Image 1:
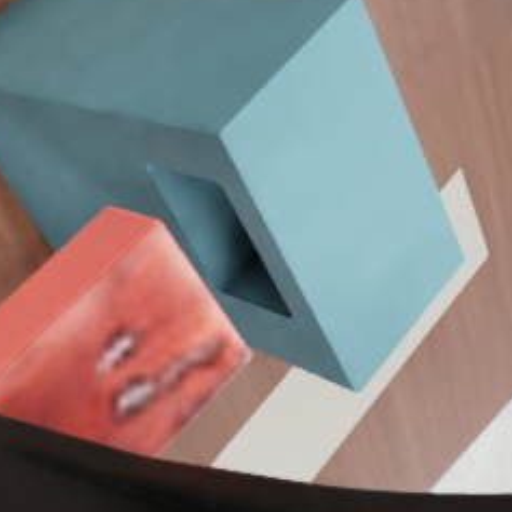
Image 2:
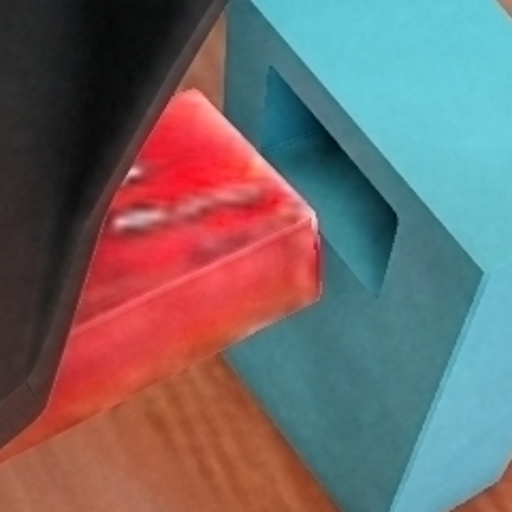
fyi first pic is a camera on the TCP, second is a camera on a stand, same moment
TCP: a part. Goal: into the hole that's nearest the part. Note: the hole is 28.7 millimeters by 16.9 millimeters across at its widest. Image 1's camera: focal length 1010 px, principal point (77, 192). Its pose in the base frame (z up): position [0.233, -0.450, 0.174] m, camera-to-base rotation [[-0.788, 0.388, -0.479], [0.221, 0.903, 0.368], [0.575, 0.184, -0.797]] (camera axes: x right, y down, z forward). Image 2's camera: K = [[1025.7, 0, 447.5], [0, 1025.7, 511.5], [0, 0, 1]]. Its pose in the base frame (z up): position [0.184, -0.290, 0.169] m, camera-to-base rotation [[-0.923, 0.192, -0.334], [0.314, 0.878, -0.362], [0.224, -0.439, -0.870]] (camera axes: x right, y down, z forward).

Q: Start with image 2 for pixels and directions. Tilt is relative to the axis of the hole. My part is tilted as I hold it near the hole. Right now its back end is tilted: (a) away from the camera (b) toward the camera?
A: a
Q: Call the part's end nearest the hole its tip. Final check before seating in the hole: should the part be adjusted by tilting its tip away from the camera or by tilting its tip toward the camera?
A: It should be adjusted by tilting its tip 3° away from the camera.
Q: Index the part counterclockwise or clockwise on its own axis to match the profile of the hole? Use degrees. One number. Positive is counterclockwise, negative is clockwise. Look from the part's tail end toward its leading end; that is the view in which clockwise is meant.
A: -8
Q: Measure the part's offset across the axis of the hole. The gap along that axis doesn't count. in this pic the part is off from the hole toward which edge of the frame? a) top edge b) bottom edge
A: a
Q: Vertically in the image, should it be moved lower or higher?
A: Lower
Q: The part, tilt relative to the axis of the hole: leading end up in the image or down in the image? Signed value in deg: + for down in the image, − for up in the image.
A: -2
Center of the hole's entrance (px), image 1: (219, 242)
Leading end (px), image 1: (183, 277)
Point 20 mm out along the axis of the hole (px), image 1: (133, 336)
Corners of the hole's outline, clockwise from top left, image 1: (143, 163), (220, 183), (295, 320), (218, 291)
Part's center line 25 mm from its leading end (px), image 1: (61, 398)
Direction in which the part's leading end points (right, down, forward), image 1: [0.71, -0.65, 0.27]
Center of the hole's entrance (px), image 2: (324, 185)
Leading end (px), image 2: (262, 193)
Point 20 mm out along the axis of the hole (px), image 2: (192, 239)
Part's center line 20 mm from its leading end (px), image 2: (121, 256)
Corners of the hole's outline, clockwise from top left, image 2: (268, 61), (400, 217), (377, 302), (260, 158)
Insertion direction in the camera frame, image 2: [0.77, -0.47, 0.44]
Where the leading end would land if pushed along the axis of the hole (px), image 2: (319, 170)
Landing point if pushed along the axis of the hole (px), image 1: (220, 236)
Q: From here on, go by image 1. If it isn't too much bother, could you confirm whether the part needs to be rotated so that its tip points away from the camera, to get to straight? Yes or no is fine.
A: Yes
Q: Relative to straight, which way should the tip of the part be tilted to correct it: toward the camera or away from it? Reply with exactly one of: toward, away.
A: away
